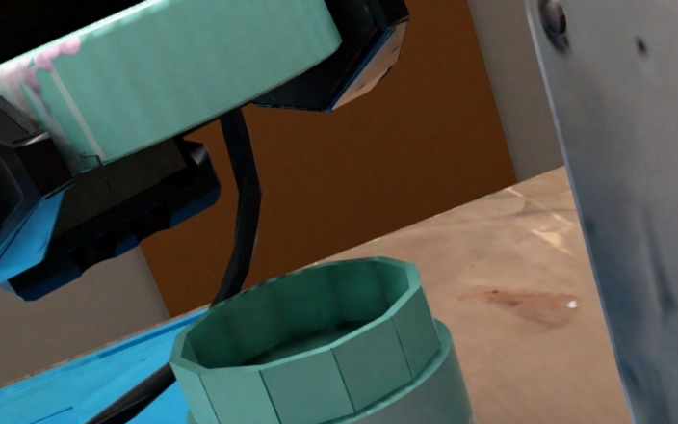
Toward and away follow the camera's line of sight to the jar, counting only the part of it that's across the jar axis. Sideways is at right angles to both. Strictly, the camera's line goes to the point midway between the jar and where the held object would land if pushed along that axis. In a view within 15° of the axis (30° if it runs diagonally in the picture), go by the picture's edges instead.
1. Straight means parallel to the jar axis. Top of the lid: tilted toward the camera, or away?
Away
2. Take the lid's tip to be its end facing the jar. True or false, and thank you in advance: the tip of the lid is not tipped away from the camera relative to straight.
True
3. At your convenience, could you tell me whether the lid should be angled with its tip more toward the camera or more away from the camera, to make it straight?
Away
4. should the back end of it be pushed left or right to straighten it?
right
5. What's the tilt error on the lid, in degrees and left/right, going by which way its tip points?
7° right
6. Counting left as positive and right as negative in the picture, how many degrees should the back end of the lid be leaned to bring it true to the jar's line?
-7°
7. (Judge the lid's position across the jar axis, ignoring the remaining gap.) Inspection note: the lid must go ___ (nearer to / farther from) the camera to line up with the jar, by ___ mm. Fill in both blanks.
Farther from, 0.6 mm
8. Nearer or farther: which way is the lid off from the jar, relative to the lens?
Nearer
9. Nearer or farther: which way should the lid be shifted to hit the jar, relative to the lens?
Farther
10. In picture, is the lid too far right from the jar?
No
